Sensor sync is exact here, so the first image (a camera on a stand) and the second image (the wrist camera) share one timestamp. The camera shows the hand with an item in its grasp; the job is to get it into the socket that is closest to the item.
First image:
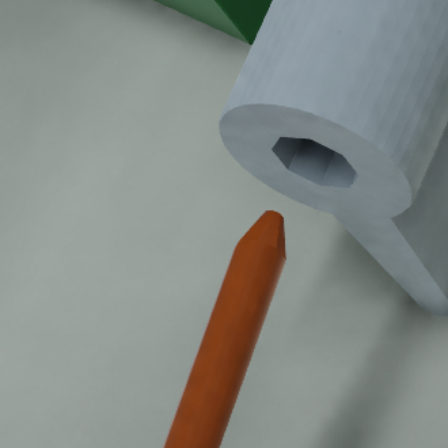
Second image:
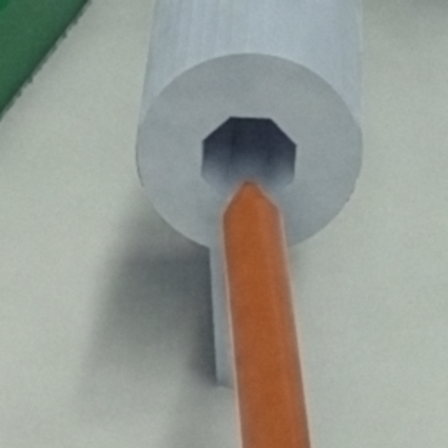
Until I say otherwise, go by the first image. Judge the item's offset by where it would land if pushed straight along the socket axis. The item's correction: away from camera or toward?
Away from the camera.
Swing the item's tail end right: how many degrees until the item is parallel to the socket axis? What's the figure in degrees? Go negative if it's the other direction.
-4
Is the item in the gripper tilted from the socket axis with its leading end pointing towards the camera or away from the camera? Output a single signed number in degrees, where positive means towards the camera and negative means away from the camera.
-5
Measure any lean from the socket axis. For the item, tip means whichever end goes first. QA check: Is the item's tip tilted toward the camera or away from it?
The tip is tilted 5° away from the camera.
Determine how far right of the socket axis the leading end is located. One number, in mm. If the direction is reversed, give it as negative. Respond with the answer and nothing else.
-2
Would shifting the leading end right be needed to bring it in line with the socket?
Yes
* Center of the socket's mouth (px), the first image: [315, 162]
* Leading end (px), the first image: [273, 215]
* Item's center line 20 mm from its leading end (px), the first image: [227, 345]
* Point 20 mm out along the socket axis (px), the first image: [257, 291]
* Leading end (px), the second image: [248, 191]
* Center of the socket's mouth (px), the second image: [248, 160]
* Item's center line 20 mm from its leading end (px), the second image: [260, 308]
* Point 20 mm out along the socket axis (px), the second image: [240, 271]
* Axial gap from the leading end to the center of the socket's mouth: 11 mm
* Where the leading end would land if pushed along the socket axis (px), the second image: [252, 133]
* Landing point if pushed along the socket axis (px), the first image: [304, 146]
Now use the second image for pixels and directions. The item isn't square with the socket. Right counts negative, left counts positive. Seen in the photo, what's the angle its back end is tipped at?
-6°
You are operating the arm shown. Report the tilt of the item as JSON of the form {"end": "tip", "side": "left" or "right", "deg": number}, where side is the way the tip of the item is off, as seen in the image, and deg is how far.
{"end": "tip", "side": "left", "deg": 6}
